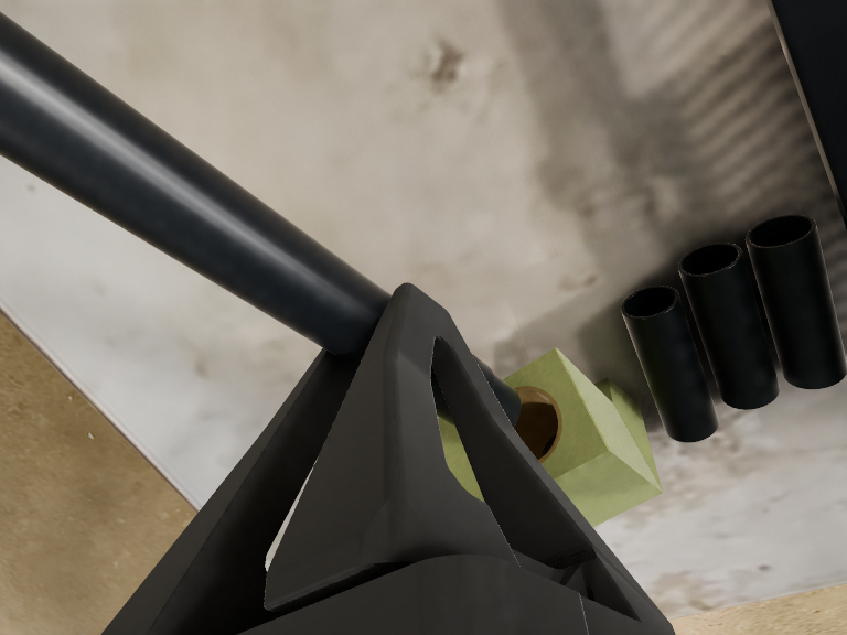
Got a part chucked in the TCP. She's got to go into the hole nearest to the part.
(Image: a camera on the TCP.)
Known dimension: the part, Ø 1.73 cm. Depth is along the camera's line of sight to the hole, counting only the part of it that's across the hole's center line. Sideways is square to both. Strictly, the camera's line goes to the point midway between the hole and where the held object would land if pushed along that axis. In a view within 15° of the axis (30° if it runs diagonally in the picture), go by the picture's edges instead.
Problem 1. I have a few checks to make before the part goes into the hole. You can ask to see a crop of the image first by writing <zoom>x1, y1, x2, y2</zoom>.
<zoom>280, 180, 640, 540</zoom>
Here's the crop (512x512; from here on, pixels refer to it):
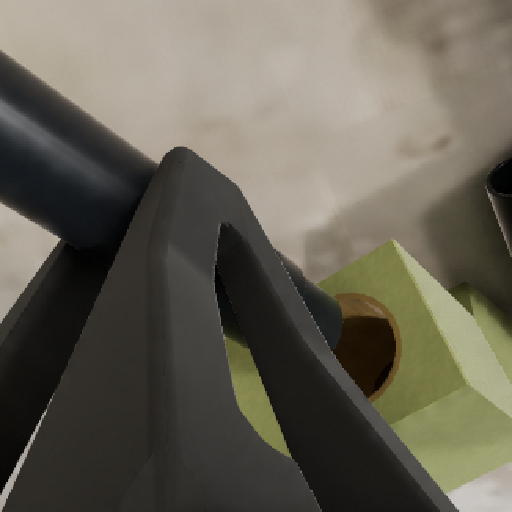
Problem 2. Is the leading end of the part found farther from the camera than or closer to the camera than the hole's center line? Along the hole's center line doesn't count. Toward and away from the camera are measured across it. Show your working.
Leading end at [308, 331], hole at [343, 351]
Gap along the axis ≈ 6.8 mm
Pushed straight in, it lands at [325, 341]
Its miss has a component of 20.3 px farther from the camera
Scale that way ≈ 4.75 px/mm
Offset = 20.3 / 4.75 = 4.3 mm
So: Farther
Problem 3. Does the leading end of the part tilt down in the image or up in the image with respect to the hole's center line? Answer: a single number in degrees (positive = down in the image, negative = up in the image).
0
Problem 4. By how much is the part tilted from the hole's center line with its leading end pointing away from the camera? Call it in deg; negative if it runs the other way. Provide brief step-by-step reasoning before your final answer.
Leading end at [308, 331]
50 mm back along its center line: [109, 199]
If it were straight, that would be at [146, 225]
The difference has a component of 51.5 px farther from the camera
At about 4.79 px/mm, that's 51.5 / 4.79 = 10.8 mm
Its tail end leans asin(10.8 / 50) = 12° that way, so its leading end points closer to the camera
So: -12
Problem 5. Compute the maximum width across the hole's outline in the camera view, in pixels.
110 px
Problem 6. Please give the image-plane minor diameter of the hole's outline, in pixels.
98 px
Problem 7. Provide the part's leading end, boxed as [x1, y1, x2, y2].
[275, 292, 343, 370]
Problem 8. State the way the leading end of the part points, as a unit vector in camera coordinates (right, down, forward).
[0.66, 0.48, 0.57]
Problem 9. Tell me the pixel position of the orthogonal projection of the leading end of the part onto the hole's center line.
[327, 340]
